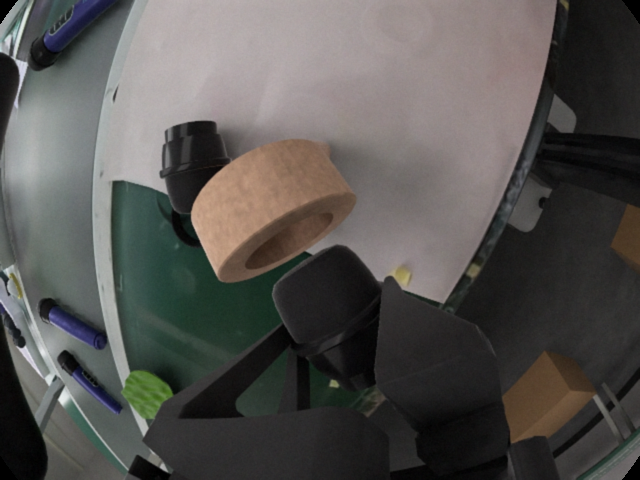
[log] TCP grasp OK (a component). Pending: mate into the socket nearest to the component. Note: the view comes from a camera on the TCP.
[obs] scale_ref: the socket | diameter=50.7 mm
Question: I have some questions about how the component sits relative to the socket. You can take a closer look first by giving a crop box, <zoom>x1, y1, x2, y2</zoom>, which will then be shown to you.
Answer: <zoom>120, 70, 450, 400</zoom>
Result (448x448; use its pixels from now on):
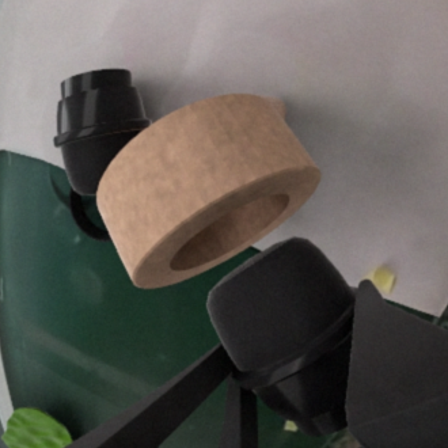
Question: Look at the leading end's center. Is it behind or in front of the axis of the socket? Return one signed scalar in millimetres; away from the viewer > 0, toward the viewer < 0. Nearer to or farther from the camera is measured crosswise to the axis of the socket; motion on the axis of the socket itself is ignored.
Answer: -13
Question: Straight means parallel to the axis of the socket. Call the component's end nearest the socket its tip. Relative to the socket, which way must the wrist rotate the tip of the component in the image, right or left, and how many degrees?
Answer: Right, 2 degrees
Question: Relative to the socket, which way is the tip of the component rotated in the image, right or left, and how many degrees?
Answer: Left, 2 degrees
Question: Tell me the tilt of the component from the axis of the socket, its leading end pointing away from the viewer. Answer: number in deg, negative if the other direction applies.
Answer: -9
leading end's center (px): (248, 259)
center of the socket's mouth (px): (231, 234)
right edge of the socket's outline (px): (289, 199)
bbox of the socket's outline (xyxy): [169, 193, 289, 270]
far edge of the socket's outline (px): (238, 246)
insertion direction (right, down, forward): [-0.52, -0.83, 0.19]
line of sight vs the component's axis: 90°
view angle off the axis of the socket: 76°
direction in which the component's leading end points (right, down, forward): [-0.55, -0.83, 0.04]
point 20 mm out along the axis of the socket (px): (259, 281)
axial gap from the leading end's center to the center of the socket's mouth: 13 mm
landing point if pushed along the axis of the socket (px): (228, 225)
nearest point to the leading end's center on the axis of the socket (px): (249, 265)
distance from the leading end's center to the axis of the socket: 13 mm
